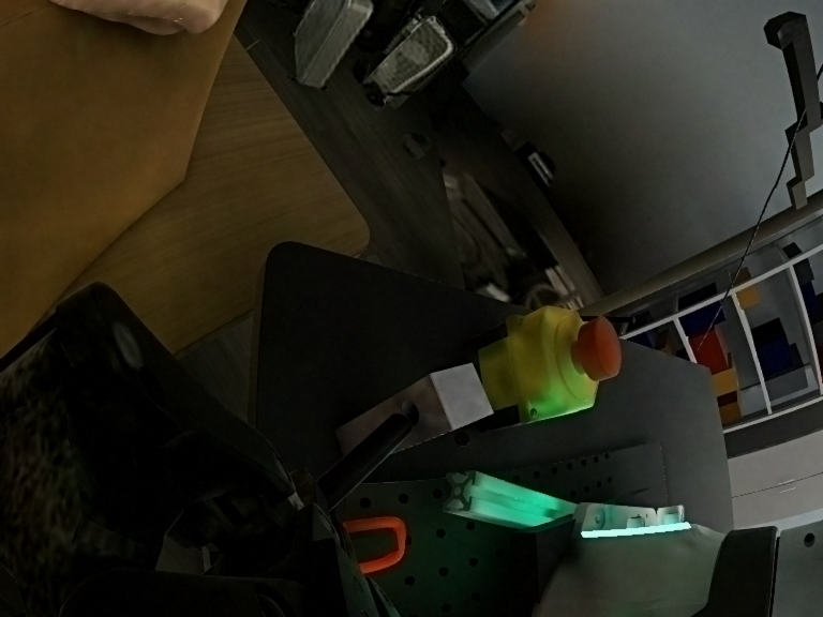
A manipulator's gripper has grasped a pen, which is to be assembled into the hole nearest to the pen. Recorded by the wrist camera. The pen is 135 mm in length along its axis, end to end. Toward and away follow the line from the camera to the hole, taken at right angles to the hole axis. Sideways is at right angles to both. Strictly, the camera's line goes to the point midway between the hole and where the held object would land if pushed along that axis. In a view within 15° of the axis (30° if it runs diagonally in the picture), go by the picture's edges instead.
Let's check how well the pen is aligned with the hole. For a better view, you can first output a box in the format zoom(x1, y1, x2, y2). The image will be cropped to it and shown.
zoom(320, 350, 440, 470)
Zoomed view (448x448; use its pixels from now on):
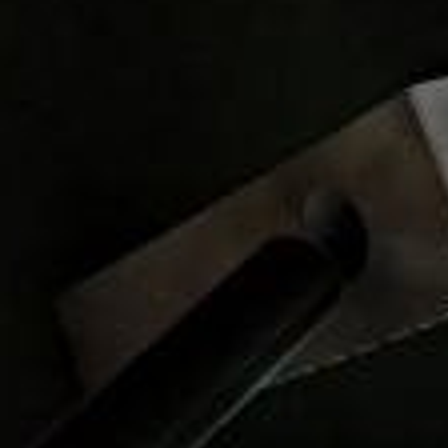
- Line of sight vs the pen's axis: 53.0 deg
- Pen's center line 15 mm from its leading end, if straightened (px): [199, 302]
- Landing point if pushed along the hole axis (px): [343, 256]
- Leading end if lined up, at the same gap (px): [300, 247]
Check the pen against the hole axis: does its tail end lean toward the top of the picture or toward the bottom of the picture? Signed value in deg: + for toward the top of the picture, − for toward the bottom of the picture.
-20.6
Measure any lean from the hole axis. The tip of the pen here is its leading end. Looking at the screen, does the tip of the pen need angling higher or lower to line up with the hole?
Lower
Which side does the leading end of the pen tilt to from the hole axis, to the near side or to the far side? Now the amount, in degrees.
3.9 deg to the far side
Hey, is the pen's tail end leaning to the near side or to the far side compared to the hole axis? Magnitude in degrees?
3.9 deg to the near side
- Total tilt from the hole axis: 21.0 deg
